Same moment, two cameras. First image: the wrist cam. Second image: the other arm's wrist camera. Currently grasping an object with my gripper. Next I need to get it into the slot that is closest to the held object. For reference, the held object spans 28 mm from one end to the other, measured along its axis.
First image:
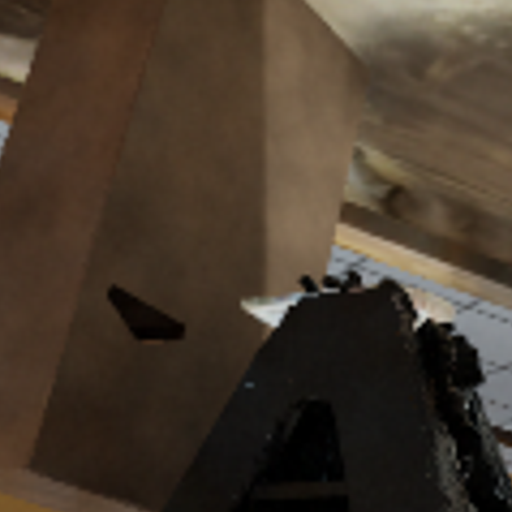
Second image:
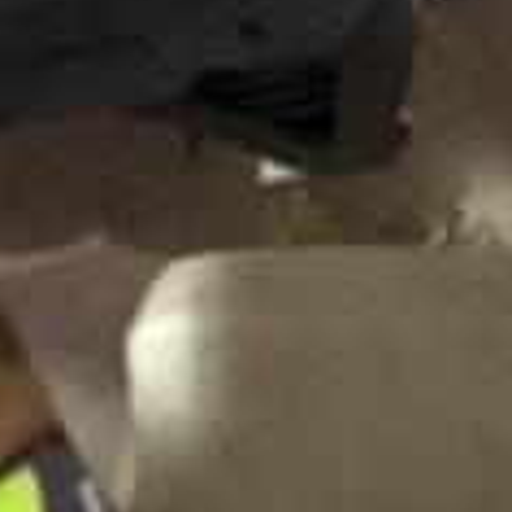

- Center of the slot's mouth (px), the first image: (145, 323)
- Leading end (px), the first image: (260, 315)
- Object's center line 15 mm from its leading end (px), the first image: (355, 311)
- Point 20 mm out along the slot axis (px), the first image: (263, 317)
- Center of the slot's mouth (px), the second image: (192, 132)
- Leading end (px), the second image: (261, 161)
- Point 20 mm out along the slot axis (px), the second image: (290, 103)
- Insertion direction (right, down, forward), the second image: [-0.90, 0.24, 0.36]
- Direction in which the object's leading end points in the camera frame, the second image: [-0.90, 0.23, 0.36]
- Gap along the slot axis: 12.5 mm
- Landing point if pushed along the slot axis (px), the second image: (200, 178)
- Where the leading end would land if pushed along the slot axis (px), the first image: (190, 319)
